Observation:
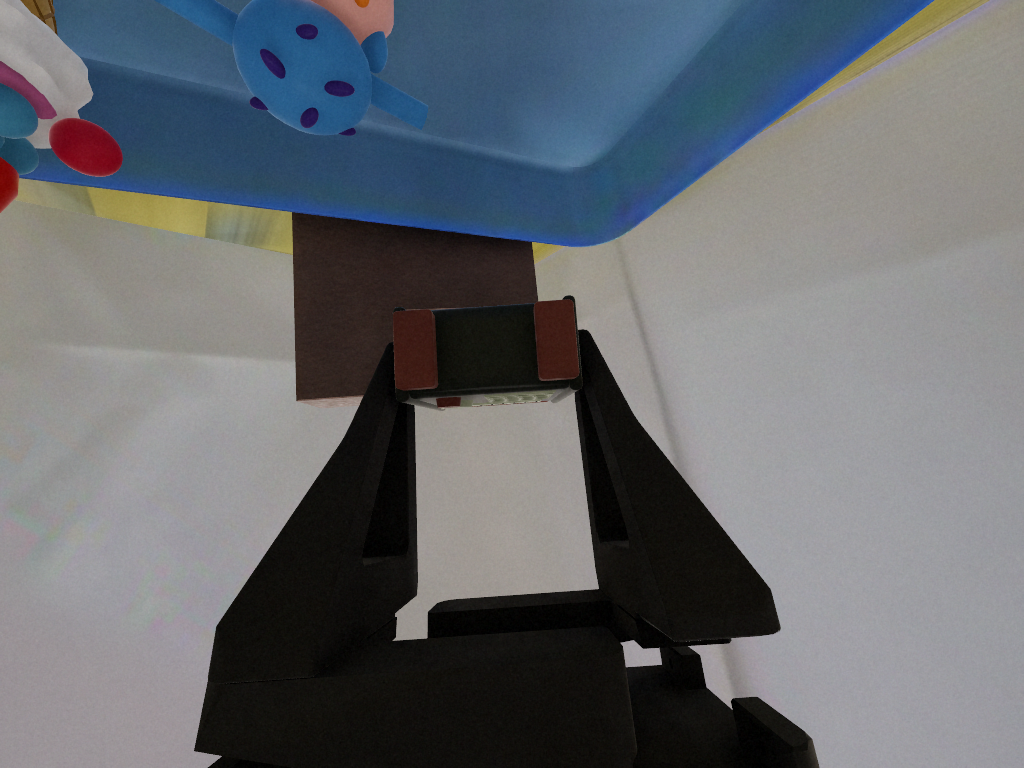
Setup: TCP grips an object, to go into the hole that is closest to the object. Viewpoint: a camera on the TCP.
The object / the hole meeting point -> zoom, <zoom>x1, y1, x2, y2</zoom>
<zoom>300, 180, 640, 520</zoom>
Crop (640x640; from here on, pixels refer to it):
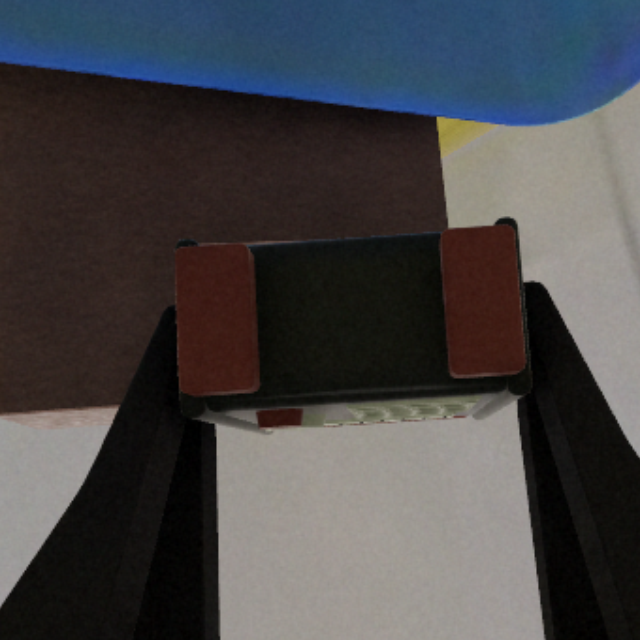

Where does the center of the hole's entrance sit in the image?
(292, 296)

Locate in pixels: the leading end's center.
(370, 369)

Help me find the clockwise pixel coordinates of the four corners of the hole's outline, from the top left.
(179, 244), (390, 237), (400, 346), (186, 359)

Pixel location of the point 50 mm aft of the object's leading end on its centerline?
(355, 326)

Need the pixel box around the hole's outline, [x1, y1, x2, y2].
[179, 237, 400, 359]

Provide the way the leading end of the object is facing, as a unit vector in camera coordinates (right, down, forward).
[0.01, 0.11, 0.99]

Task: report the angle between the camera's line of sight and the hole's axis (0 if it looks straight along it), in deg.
15.2°

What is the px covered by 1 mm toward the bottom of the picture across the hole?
4.0

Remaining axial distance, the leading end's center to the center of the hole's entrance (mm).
20.2 mm

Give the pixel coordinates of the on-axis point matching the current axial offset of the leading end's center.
(295, 272)

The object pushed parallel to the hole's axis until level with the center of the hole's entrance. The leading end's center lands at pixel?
(359, 383)

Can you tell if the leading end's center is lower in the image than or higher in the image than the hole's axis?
Lower

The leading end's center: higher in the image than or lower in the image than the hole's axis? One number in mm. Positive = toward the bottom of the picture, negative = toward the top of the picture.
21.1

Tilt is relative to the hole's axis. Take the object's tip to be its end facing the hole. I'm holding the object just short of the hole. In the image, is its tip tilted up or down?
Up

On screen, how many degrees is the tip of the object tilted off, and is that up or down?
2.2°, up

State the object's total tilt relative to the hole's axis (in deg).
10.7°
